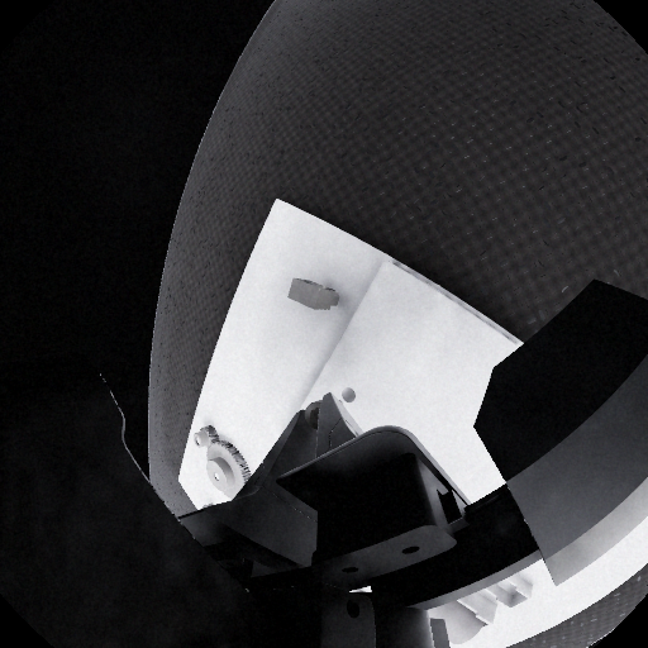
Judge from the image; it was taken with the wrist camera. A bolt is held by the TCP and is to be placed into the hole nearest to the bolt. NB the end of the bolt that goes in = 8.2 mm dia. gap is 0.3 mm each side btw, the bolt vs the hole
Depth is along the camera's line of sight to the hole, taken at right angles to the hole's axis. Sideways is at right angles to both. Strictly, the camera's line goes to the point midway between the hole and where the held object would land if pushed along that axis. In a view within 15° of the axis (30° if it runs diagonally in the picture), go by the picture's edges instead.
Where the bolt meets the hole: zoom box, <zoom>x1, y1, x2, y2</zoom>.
<zoom>270, 370, 400, 500</zoom>
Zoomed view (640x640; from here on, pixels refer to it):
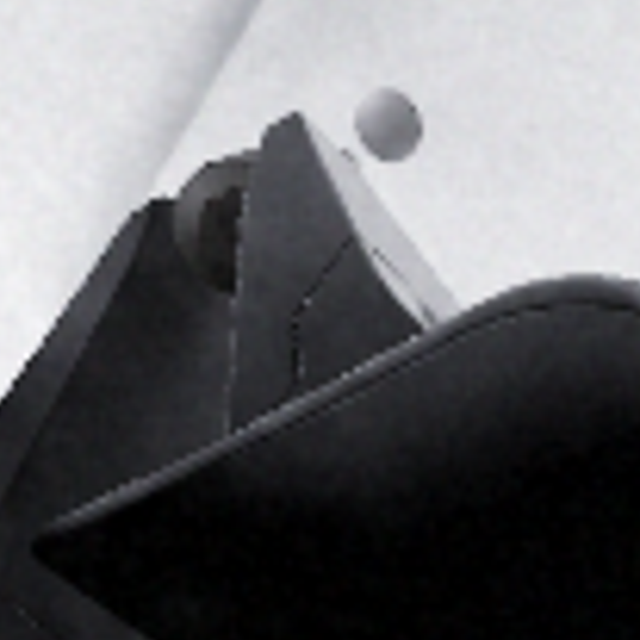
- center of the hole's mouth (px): [387, 125]
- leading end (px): [331, 181]
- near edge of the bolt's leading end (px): [364, 166]
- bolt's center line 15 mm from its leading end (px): [284, 204]
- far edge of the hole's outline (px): [358, 139]
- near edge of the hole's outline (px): [416, 111]
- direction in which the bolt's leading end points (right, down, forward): [0.35, 0.12, 0.93]
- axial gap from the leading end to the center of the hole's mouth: 14.6 mm
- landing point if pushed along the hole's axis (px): [397, 149]
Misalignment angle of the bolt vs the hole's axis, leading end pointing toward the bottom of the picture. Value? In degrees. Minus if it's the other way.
0
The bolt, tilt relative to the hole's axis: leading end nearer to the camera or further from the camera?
further
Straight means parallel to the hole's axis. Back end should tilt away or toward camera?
away
